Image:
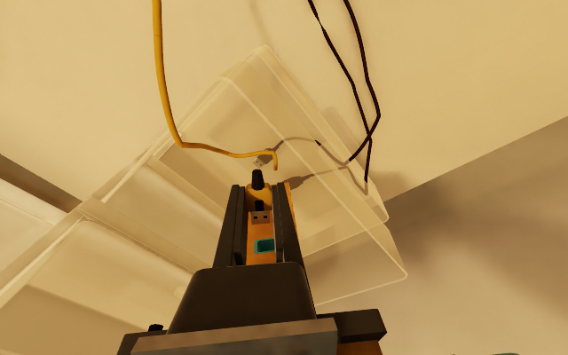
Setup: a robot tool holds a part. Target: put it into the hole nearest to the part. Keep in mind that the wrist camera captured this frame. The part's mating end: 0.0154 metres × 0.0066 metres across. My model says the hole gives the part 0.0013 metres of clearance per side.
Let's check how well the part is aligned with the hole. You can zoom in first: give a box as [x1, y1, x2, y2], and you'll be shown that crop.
[200, 150, 320, 270]
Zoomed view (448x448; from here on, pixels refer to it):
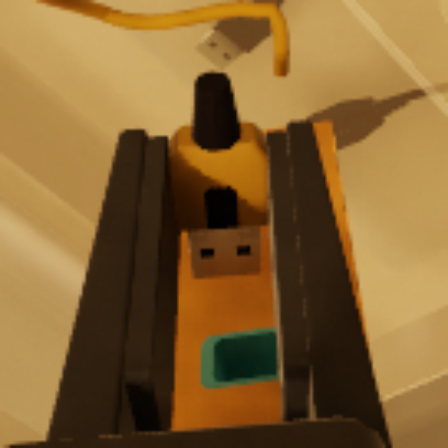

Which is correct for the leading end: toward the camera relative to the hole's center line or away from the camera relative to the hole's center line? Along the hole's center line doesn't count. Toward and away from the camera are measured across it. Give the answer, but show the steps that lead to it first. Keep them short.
Leading end at (227, 267), hole at (262, 354)
Gap along the axis ≈ 16.2 mm
Pushed straight in, it lands at (242, 327)
Its miss has a component of 31.3 px away from the camera
Scale that way ≈ 4.42 px/mm
Offset = 31.3 / 4.42 = 7.1 mm
Answer: away

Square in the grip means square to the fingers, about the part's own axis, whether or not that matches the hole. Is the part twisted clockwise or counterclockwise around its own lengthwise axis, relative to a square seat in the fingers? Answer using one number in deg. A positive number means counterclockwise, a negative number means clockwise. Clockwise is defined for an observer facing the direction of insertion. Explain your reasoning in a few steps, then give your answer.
Across its leading end, its midline runs from (192, 269) to (261, 264)
Square in the fingers, that would run from (192, 269) to (261, 265)
So it's rolled about 1° counterclockwise
Answer: 1

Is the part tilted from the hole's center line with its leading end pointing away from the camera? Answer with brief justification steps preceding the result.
If it were straight, the part would be seen about 44° from end-on
It's seen about 43° from end-on
Its tail end leans 44 - 43 = 1° toward the camera, so its leading end points away from the camera
Answer: yes

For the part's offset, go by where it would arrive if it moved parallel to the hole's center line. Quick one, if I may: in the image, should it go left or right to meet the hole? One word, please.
right

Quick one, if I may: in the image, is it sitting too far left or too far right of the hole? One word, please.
left

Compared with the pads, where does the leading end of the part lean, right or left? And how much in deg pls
0°

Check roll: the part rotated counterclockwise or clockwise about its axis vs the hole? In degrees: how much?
counterclockwise, 1°

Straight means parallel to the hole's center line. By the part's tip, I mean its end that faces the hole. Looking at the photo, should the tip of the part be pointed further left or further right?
It should be pointed further right.

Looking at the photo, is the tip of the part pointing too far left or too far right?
It's pointing too far left.
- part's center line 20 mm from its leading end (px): (220, 180)
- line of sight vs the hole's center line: 38°
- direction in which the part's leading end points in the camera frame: [-0.01, 0.81, 0.59]
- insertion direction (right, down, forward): [0.11, 0.81, 0.58]
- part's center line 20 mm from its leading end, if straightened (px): (206, 180)
